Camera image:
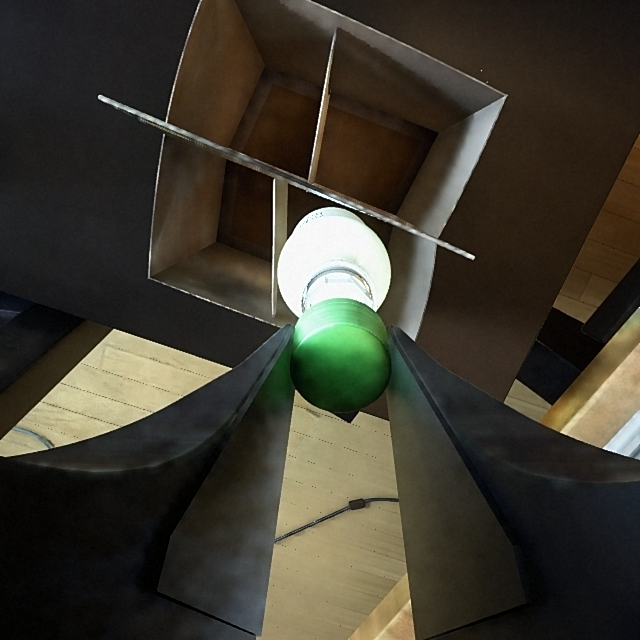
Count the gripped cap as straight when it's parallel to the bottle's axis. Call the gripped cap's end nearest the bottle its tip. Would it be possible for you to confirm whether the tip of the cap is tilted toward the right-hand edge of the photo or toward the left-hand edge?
It is tilted toward the right-hand edge.

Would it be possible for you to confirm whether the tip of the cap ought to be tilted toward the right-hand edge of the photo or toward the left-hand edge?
It ought to be tilted toward the left-hand edge.

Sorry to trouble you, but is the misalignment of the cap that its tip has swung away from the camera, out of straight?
No

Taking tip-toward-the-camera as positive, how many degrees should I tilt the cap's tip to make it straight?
-7 degrees

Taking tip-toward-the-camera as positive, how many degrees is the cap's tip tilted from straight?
7 degrees

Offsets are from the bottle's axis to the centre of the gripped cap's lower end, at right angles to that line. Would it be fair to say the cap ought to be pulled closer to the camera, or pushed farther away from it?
pulled

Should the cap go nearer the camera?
Yes

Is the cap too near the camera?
No
